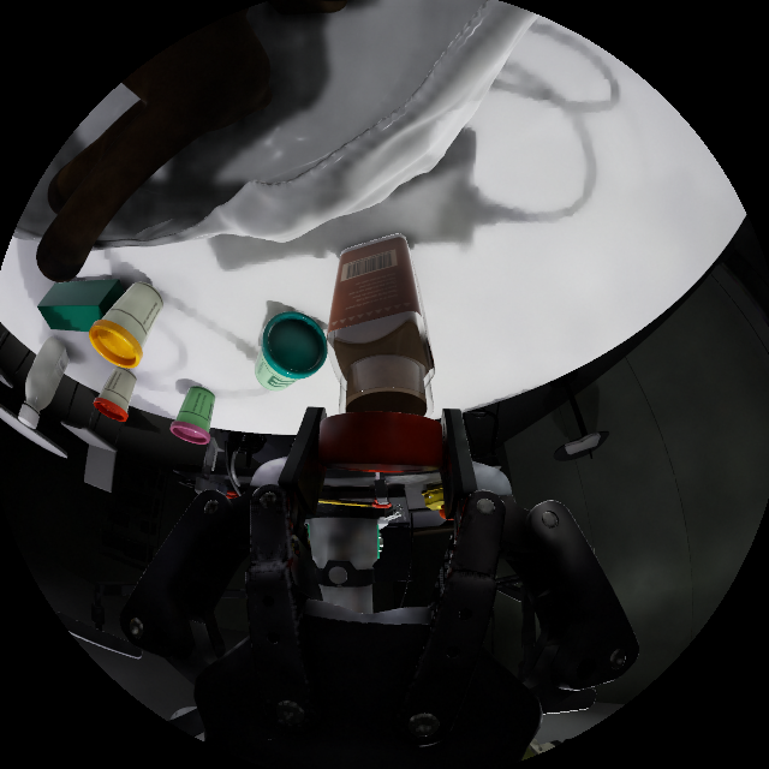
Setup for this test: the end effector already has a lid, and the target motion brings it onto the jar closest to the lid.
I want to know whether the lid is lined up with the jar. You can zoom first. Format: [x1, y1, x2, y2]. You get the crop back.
[250, 310, 470, 530]
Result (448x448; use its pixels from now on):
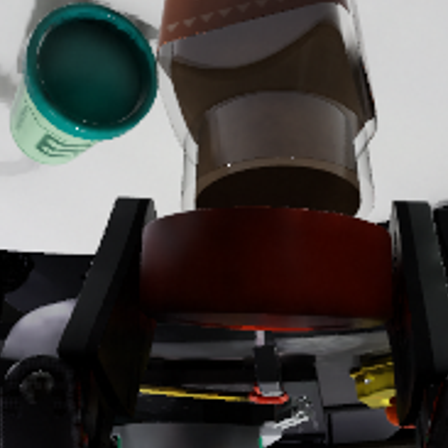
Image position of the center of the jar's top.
[277, 210]
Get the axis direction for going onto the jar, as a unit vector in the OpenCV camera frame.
[-0.03, -0.83, 0.55]
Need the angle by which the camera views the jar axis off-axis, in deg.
62.5°
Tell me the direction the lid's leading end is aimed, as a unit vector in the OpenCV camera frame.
[0.03, -0.93, 0.37]
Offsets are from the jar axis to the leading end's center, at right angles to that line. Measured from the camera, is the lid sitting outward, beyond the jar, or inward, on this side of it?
Inward
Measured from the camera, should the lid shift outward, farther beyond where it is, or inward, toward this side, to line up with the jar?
Outward
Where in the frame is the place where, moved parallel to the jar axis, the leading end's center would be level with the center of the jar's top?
[265, 196]
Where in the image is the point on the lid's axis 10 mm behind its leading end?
[265, 294]
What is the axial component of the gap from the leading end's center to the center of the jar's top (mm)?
9 mm
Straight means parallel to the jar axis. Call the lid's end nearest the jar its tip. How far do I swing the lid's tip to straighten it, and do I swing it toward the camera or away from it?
11.9°, away from the camera
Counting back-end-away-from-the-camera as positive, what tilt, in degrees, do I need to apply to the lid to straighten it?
-11.9 degrees
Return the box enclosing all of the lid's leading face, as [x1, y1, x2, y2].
[143, 205, 391, 261]
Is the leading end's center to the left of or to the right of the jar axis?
Left
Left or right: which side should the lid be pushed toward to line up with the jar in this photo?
right
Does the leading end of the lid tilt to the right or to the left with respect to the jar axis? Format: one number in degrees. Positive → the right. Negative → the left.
3.5
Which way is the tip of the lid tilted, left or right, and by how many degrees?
Right, 3.5 degrees
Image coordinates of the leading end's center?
[266, 239]
